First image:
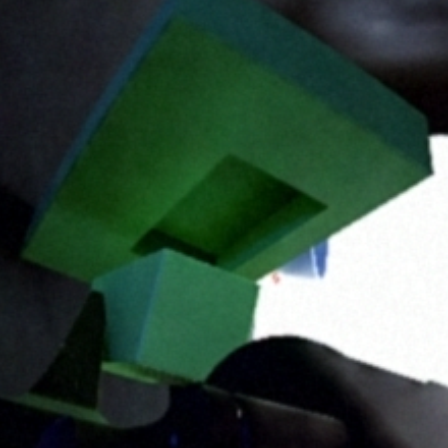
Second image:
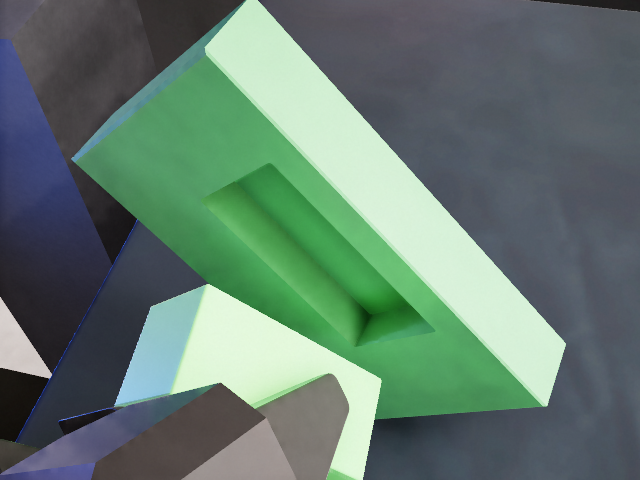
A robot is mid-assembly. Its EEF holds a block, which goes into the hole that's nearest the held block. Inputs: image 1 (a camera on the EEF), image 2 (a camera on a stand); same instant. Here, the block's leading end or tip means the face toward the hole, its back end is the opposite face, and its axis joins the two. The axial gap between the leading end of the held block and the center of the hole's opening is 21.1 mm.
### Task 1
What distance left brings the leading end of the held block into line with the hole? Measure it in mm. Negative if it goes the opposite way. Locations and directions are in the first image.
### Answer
-12.8

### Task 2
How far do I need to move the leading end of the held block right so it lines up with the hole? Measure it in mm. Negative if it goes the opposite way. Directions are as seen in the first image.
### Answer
12.8

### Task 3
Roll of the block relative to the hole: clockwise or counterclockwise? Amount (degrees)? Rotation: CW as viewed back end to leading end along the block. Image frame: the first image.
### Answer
Clockwise, 1 degree

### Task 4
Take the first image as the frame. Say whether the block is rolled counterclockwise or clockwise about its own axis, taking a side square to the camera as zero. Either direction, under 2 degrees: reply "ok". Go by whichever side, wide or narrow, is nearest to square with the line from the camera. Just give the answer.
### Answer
Clockwise

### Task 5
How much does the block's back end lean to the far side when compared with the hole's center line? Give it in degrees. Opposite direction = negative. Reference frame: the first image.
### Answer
14

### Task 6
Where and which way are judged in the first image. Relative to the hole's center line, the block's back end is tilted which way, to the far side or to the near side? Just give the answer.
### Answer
Far side

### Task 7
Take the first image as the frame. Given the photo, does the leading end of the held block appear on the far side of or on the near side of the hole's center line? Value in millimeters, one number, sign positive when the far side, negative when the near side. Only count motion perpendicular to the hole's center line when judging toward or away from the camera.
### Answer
-0.4

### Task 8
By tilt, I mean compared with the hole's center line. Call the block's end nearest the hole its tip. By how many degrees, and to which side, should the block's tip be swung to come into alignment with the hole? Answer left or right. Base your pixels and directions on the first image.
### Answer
4 degrees, left

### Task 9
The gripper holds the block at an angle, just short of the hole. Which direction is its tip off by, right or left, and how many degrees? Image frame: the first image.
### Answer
Right, 4 degrees
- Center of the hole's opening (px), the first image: (218, 230)
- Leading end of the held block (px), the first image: (166, 280)
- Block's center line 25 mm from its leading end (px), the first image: (145, 362)
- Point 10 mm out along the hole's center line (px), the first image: (214, 257)
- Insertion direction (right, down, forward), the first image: [0.14, -0.88, 0.45]
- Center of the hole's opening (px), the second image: (317, 265)
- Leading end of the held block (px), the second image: (269, 342)
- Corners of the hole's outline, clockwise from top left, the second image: (199, 200), (270, 161), (436, 331), (354, 347)
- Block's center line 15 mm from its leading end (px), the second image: (254, 395)
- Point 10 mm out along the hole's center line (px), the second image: (301, 292)
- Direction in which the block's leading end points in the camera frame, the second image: [0.22, -0.84, 0.49]
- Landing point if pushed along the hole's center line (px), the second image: (303, 284)
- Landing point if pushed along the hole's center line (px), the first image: (179, 222)

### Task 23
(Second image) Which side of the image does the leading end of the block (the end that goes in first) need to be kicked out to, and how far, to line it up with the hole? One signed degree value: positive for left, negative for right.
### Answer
-14°

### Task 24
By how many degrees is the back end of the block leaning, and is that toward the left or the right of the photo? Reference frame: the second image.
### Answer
14°, toward the right.
